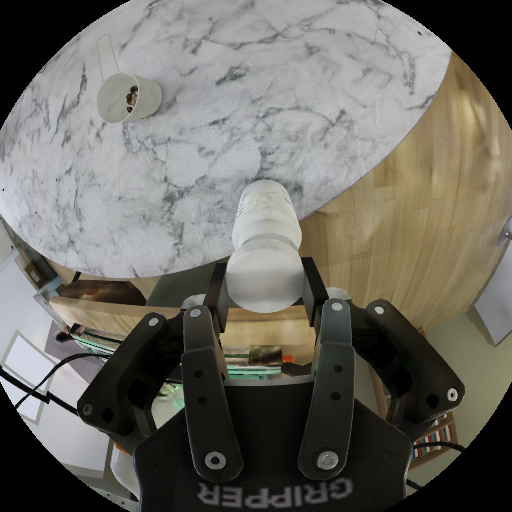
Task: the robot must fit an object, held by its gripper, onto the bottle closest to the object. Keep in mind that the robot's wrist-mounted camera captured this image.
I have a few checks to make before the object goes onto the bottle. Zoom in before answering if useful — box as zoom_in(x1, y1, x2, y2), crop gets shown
zoom_in(200, 180, 340, 320)
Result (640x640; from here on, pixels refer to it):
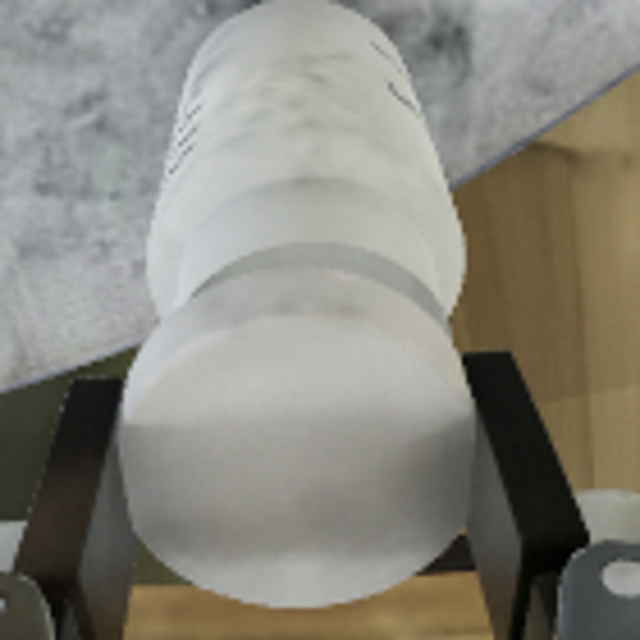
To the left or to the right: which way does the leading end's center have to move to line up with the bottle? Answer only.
Right
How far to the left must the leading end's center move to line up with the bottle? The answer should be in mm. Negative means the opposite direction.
-2.3
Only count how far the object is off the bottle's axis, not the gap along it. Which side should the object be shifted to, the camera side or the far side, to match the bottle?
The camera side, 1.6 mm.
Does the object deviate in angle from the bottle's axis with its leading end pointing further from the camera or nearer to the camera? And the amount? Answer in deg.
Further, 8°
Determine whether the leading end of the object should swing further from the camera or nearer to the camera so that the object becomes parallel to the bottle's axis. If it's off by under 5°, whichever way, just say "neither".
Nearer
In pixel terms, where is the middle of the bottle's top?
(311, 362)
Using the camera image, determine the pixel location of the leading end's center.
(297, 423)
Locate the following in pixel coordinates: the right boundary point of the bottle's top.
(454, 357)
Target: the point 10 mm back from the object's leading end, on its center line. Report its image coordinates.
(298, 469)
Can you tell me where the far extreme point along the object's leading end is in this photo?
(302, 549)
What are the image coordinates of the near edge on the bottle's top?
(307, 240)
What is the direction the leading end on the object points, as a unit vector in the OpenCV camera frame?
[0.02, -0.52, 0.86]
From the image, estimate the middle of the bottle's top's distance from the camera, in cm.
12.8 cm
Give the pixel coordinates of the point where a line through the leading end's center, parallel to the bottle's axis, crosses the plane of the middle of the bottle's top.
(296, 372)
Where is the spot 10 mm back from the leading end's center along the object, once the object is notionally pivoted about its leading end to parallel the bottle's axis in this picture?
(298, 477)
